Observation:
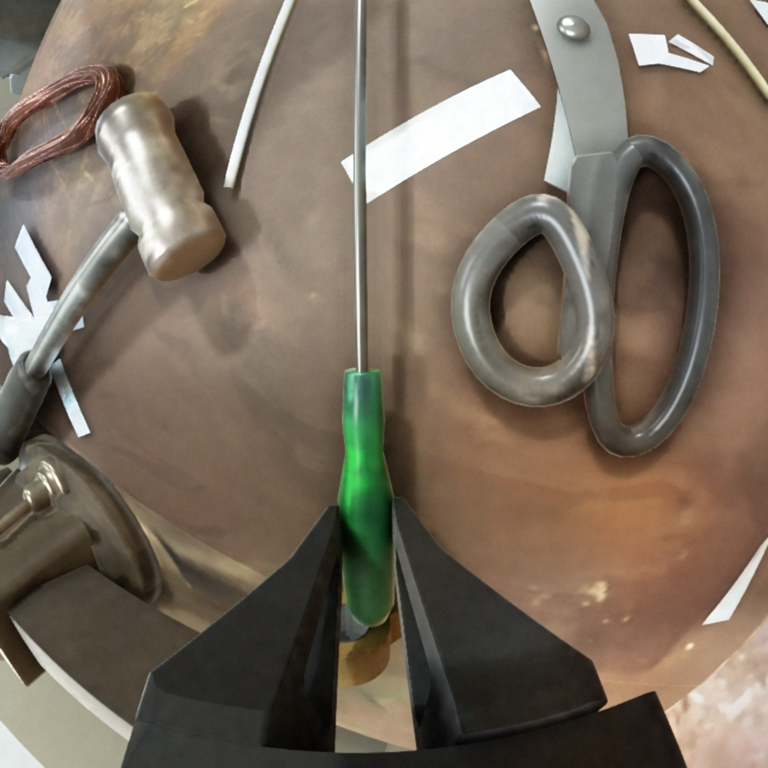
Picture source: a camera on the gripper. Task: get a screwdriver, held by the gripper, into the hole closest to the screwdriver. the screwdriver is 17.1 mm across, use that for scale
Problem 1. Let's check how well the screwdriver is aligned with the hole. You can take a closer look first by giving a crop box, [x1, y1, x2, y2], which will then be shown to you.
[270, 470, 440, 640]
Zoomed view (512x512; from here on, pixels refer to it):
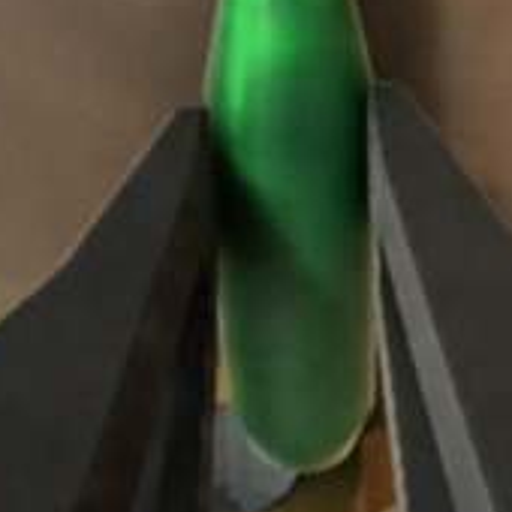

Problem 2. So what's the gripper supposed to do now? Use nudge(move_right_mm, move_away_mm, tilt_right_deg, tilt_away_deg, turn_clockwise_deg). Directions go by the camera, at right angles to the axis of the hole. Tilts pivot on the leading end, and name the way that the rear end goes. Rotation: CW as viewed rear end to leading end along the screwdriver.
nudge(-9.6, -1.9, 1, 0, 0)
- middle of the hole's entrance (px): [224, 459]
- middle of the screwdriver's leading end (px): [303, 439]
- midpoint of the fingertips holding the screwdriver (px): [290, 144]
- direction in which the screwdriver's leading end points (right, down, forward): [0.01, 0.97, 0.26]
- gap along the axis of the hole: 1.3 mm
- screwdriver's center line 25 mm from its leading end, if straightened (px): [300, 294]
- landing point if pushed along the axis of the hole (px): [303, 445]
